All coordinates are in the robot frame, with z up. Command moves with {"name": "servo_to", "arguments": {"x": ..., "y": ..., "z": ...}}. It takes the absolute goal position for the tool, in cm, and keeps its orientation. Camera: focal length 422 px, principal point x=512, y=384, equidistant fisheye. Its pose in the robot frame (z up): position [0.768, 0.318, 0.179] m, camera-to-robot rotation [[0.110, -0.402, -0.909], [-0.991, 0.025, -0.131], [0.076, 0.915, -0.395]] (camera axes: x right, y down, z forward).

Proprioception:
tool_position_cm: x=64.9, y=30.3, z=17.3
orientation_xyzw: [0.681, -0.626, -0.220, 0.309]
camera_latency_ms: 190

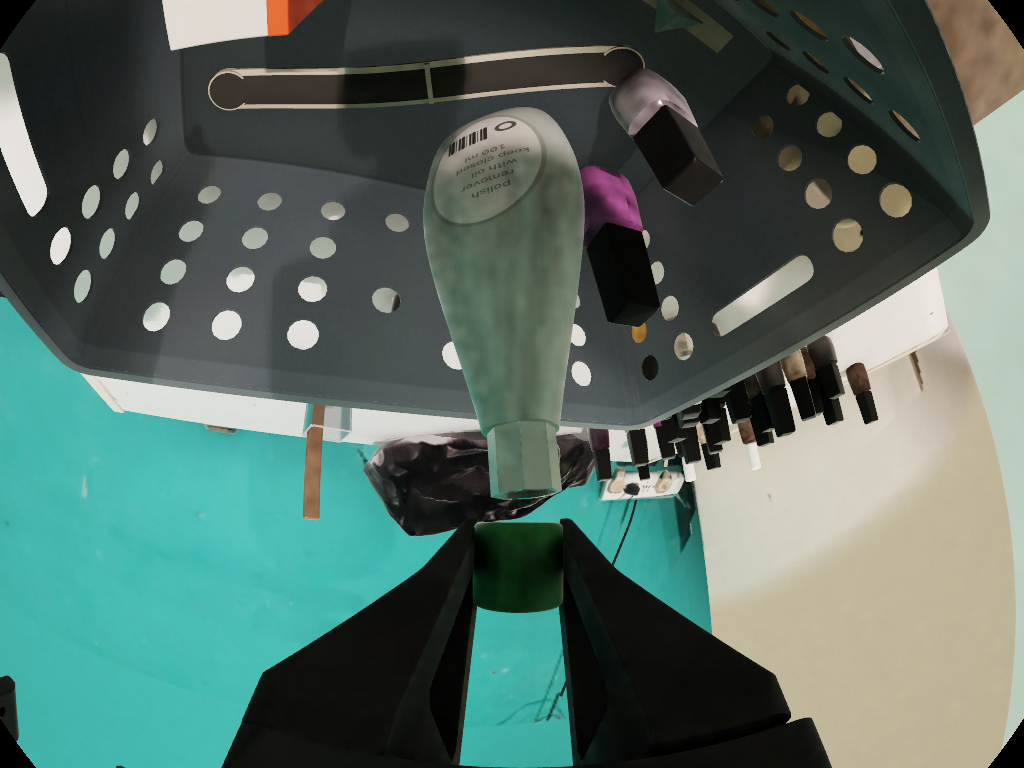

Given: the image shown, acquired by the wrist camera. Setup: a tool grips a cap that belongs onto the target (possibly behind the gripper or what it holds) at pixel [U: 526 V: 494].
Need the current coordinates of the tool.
x=64.9, y=30.3, z=17.3
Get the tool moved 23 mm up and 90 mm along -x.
{"name": "servo_to", "arguments": {"x": 55.9, "y": 30.3, "z": 19.6}}
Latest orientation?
[0.681, -0.626, -0.220, 0.309]
